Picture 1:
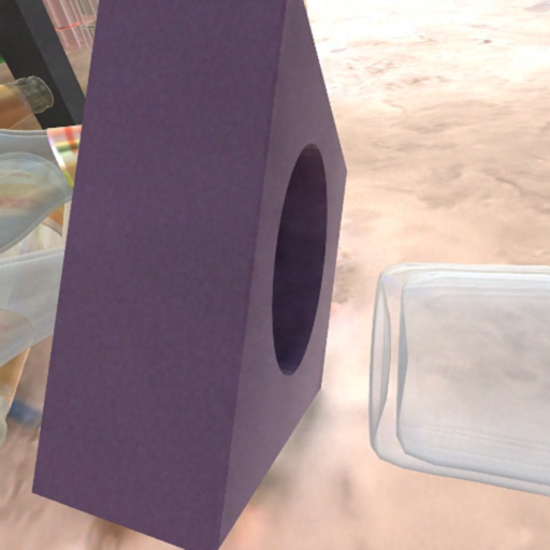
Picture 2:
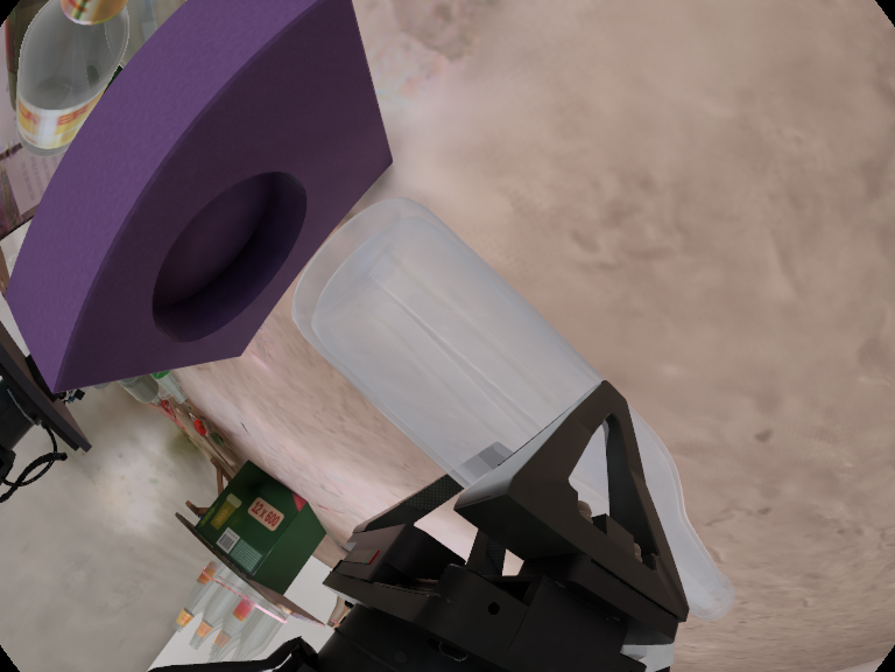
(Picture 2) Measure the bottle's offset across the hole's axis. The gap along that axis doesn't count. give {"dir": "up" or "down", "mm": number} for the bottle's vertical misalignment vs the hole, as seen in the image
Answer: {"dir": "up", "mm": 30.0}

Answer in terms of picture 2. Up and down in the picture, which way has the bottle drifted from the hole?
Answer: Up

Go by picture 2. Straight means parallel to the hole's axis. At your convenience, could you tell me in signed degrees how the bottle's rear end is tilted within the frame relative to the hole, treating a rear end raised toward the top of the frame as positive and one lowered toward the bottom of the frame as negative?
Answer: -5°

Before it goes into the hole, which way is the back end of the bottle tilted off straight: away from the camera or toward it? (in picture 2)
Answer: The back end is tilted 4° toward the camera.

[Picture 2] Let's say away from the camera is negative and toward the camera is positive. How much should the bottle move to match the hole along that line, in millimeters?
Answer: +27.5 mm
